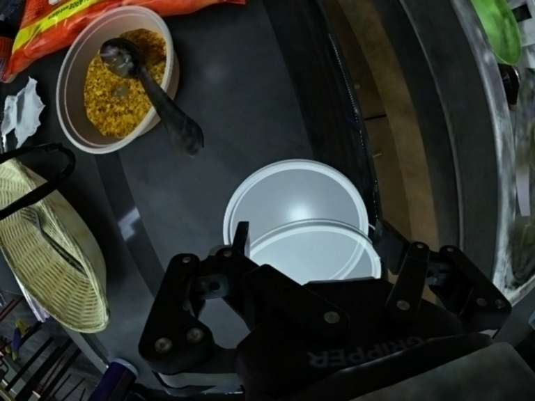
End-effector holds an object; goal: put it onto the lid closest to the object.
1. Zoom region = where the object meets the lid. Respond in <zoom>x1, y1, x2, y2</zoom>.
<zoom>120, 91, 430, 401</zoom>
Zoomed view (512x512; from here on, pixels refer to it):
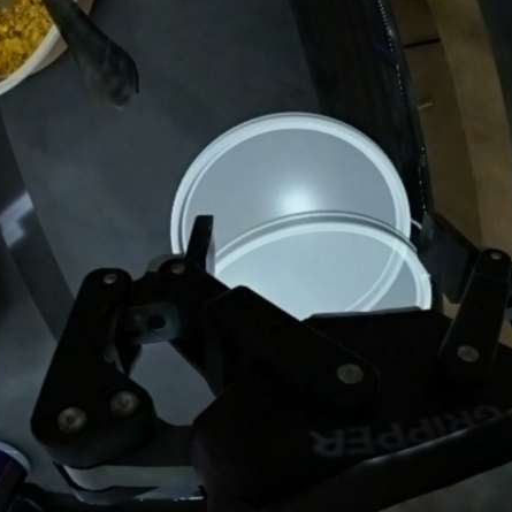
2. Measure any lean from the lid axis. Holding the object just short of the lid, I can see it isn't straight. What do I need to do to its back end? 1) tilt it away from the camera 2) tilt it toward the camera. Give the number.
2
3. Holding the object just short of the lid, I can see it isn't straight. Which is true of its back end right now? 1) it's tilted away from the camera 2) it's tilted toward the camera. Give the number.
1
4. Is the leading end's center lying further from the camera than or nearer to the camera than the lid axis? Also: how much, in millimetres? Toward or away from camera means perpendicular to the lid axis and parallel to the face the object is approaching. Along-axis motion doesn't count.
Further, 36.4 mm
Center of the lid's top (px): (293, 241)
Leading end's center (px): (310, 320)
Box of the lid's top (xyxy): [170, 116, 411, 340]
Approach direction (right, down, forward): [0.03, -0.25, 0.97]
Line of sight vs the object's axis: 45°
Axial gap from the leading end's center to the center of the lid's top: 15.2 mm
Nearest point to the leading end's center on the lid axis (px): (296, 255)
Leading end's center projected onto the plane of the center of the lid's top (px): (307, 304)
